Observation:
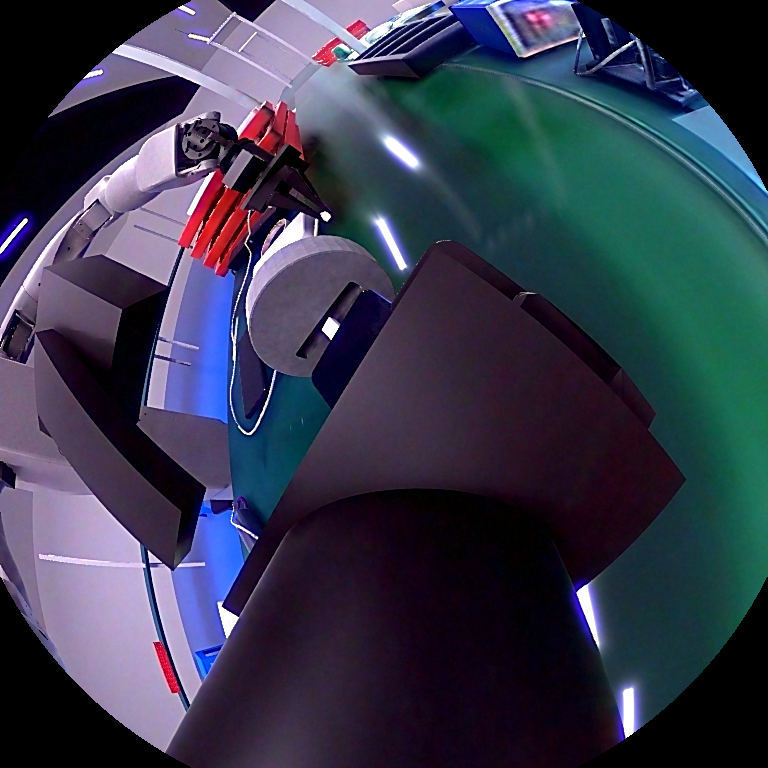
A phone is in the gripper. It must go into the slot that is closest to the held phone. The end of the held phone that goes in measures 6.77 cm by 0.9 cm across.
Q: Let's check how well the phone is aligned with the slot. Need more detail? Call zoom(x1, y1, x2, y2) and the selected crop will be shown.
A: zoom(260, 250, 410, 400)
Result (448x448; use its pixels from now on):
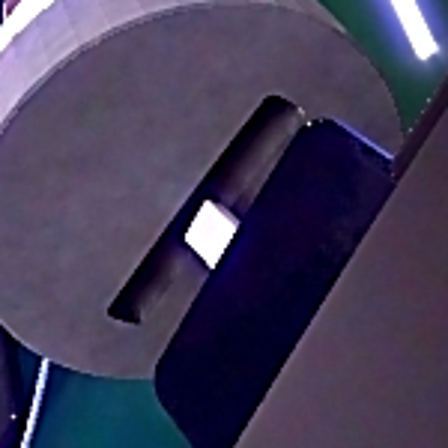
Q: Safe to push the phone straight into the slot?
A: Not yet. Swing the phone's rear end 11 degrees left and 3 degrees to the far side, pivoting on its leading end. Then guide it straight in.
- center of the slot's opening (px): (199, 216)
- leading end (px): (202, 221)
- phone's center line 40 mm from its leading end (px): (290, 309)
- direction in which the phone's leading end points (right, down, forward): [-0.58, -0.59, 0.57]
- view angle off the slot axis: 41 degrees
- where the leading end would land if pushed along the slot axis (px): (199, 215)
